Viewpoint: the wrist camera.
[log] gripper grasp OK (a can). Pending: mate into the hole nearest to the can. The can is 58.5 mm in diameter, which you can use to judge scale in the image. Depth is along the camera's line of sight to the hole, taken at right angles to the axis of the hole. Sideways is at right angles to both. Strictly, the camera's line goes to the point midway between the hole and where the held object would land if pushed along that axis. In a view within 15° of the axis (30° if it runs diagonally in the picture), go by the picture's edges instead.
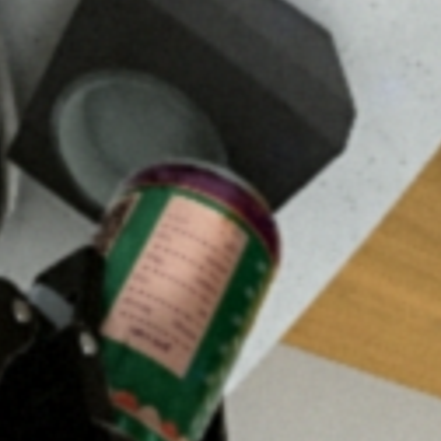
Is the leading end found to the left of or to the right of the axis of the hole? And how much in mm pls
Right, 30.6 mm
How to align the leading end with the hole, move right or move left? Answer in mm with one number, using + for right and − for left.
-30.6
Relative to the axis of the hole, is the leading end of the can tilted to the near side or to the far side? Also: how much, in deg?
Near side, 7.1°
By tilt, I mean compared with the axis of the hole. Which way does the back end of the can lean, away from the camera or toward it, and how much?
Away from the camera, 7.1 degrees.
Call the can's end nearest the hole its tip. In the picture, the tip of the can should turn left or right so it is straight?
right
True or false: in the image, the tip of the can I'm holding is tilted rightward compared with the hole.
False
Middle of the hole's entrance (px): [135, 157]
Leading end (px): [204, 216]
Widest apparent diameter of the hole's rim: 176 px
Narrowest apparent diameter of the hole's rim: 129 px
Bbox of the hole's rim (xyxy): [59, 78, 218, 226]
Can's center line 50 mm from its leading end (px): [142, 338]
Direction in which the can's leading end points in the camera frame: [0.42, -0.75, 0.51]
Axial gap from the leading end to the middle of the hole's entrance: 10.2 mm
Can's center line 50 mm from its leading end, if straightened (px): [141, 325]
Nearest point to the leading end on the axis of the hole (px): [122, 173]
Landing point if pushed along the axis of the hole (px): [214, 198]
